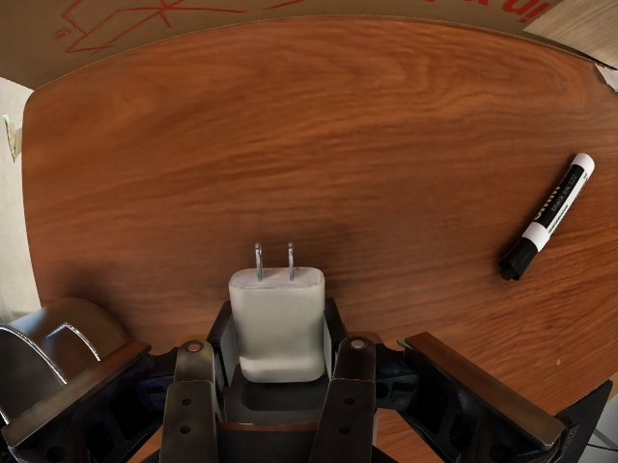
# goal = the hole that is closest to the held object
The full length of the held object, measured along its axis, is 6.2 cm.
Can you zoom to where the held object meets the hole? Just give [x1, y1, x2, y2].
[160, 190, 400, 430]
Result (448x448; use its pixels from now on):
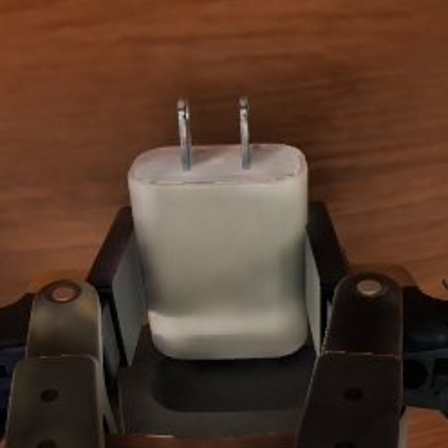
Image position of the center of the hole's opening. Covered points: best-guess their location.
[242, 376]
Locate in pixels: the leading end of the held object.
[230, 330]
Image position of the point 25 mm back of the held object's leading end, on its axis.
[223, 248]
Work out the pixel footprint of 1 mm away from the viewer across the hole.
2.4
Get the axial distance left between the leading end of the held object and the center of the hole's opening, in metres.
0.004
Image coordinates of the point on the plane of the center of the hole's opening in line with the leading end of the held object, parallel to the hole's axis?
[231, 341]
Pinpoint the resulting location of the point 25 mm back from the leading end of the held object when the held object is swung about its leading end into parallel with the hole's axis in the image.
[222, 241]
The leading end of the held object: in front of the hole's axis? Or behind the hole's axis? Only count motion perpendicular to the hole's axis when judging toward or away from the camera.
behind
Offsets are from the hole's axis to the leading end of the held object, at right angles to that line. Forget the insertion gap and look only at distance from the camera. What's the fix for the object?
Move it toward the camera.
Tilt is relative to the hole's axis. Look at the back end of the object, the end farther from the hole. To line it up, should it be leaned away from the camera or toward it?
Away
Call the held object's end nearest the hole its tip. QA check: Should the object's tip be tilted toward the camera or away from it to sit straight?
The tip should be tilted 8.4° toward the camera.
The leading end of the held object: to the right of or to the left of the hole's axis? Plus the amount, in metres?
0.002 m left
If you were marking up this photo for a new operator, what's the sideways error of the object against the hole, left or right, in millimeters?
Left, 2 mm
